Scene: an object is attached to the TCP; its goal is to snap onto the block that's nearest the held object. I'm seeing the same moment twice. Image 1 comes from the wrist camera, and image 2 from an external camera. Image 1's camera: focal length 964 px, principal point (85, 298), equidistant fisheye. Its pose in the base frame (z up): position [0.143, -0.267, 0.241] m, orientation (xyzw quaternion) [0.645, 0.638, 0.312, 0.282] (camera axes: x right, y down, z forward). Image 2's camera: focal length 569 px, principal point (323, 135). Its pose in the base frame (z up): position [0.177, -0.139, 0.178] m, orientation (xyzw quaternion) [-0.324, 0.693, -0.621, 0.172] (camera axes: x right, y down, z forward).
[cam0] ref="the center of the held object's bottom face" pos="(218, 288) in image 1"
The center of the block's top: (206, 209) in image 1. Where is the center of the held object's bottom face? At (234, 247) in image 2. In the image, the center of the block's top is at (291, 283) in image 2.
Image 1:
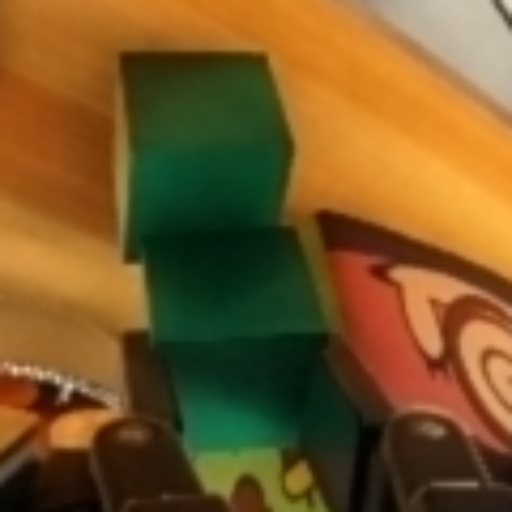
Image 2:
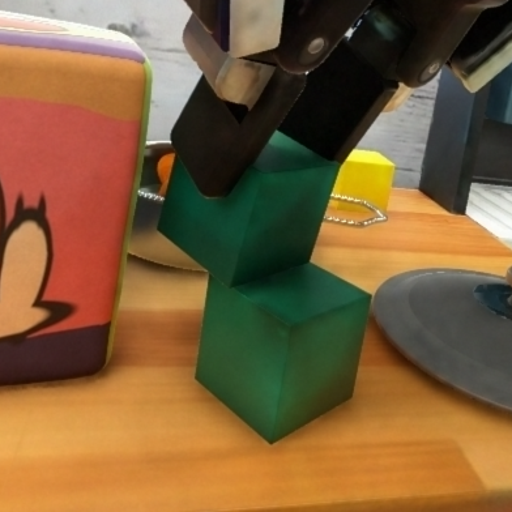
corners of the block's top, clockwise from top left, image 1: (128, 149), (297, 147), (273, 262), (122, 266)
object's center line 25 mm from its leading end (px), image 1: (236, 381)
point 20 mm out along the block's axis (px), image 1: (221, 293)
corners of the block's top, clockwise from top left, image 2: (207, 271), (292, 251), (374, 294), (291, 325)
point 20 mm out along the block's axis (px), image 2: (304, 206)
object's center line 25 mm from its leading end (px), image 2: (259, 160)
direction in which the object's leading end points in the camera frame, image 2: [-0.29, 0.92, 0.25]
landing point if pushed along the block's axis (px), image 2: (232, 258)
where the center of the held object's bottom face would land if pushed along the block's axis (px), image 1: (215, 276)
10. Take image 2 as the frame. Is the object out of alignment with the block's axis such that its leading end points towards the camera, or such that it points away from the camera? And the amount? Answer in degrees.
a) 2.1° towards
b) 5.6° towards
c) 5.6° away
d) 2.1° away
c
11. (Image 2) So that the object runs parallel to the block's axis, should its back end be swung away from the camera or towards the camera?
away
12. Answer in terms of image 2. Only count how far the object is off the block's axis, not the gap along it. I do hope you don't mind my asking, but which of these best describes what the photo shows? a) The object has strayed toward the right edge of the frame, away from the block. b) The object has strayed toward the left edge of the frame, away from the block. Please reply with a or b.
b
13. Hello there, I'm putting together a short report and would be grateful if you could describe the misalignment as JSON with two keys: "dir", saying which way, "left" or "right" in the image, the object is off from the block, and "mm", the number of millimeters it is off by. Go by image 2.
{"dir": "left", "mm": 16}
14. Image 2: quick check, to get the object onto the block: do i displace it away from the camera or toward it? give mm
toward the camera, 10 mm
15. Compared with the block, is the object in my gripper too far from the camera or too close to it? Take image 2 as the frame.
It's too far from the camera.
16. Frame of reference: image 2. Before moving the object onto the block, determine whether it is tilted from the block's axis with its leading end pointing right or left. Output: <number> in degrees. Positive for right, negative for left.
-7.0
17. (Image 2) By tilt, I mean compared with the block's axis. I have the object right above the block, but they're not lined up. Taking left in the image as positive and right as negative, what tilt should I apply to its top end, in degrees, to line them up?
7.0°
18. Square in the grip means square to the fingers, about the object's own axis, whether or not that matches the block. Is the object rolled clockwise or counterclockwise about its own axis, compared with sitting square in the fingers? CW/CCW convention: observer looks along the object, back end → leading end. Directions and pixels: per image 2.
counterclockwise
